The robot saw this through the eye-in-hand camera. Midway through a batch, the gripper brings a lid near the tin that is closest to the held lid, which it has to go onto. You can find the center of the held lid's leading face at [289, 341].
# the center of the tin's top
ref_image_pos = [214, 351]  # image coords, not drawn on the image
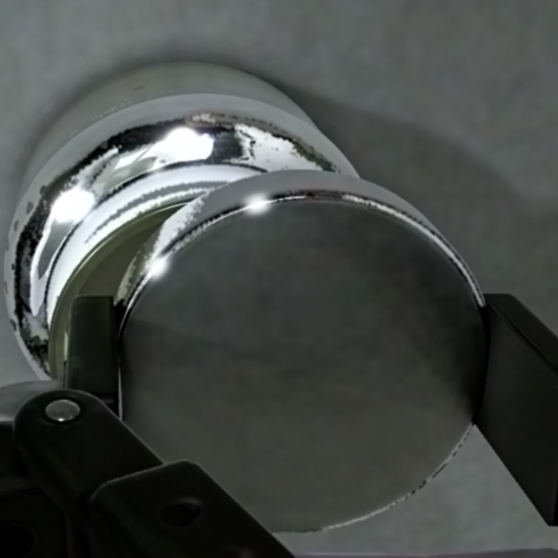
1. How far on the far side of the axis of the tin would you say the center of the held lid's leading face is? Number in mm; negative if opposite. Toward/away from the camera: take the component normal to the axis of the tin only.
-1
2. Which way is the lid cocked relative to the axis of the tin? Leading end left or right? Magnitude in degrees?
1.3 deg right
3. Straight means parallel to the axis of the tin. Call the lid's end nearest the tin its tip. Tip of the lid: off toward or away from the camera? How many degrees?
Away, 4.4°
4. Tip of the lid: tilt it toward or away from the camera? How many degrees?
Toward, 4.4°
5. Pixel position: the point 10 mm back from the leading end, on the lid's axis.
[299, 369]
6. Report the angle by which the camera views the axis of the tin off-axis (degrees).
32.4
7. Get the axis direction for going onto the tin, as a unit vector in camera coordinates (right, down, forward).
[-0.07, -0.39, 0.92]
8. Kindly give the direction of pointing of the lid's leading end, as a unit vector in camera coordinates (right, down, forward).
[-0.03, -0.33, 0.94]
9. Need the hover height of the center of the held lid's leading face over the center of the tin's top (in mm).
6
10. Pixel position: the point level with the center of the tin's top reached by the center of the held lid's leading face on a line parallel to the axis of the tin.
[282, 324]
